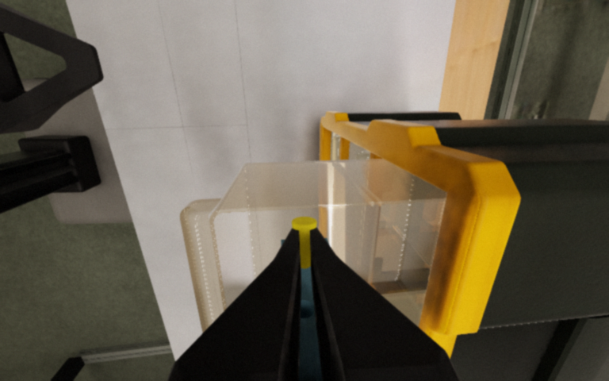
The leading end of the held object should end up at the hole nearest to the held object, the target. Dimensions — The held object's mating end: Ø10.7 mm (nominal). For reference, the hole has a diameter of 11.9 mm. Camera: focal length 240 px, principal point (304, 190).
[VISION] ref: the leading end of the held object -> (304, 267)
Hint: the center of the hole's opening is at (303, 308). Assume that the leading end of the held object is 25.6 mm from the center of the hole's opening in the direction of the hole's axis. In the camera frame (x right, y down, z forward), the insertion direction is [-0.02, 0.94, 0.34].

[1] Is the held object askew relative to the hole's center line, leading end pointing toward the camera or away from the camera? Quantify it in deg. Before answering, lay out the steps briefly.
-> If it were straight, the held object would be seen about 52° from end-on
It's seen about 58° from end-on
Its rear end leans 58 - 52 = 6° away from the camera, so its leading end points toward the camera
Answer: toward, 6 deg
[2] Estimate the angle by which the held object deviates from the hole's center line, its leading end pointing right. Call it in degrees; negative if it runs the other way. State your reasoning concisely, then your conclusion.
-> Leading end at (304, 267)
20 mm back along its center line: (304, 228)
If it were straight, that would be at (305, 230)
The difference has a component of 1.0 px left
At about 2.17 px/mm, that's 1.0 / 2.17 = 0.5 mm
Its rear end leans asin(0.5 / 20) = 1° that way, so its leading end points right
Answer: 1
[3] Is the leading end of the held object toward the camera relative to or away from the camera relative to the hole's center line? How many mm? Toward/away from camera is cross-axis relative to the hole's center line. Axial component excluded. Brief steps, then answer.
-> Leading end at (304, 267), hole at (303, 308)
Gap along the axis ≈ 25.6 mm
Pushed straight in, it lands at (303, 308)
Its miss has a component of 0.8 px away from the camera
Scale that way ≈ 1.55 px/mm
Offset = 0.8 / 1.55 = 0.5 mm
Answer: away, 0.5 mm
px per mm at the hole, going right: 1.9
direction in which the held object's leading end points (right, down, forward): [0.00, 0.97, 0.24]
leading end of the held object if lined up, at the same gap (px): (304, 267)
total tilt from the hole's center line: 6 deg
